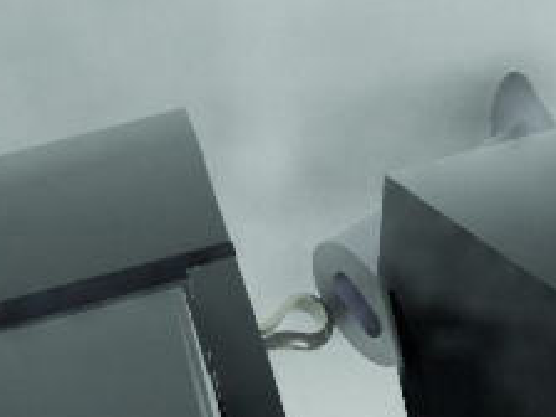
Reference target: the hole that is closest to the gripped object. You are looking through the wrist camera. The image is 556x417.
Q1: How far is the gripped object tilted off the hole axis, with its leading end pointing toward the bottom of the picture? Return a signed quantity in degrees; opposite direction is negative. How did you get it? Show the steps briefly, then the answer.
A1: Leading end at (330, 312)
10 mm back along its center line: (249, 342)
If it were straight, that would be at (257, 358)
The difference has a component of 17.3 px toward the top of the picture
At about 9.51 px/mm, that's 17.3 / 9.51 = 1.8 mm
Its tail end leans asin(1.8 / 10) = 10° that way, so its leading end points toward the bottom of the picture
Final answer: 10

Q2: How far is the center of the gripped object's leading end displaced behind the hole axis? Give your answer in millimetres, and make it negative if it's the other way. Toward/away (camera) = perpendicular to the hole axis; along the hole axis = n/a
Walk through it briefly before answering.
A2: Leading end at (330, 312), hole at (357, 304)
Gap along the axis ≈ 0.1 mm
Pushed straight in, it lands at (330, 311)
Its miss has a component of 26.0 px away from the viewer
Scale that way ≈ 3.95 px/mm
Offset = 26.0 / 3.95 = 6.6 mm
Final answer: 6.6
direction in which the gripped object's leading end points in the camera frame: [0.87, -0.28, 0.39]
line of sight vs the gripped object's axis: 66 degrees
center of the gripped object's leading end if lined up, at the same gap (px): (356, 305)
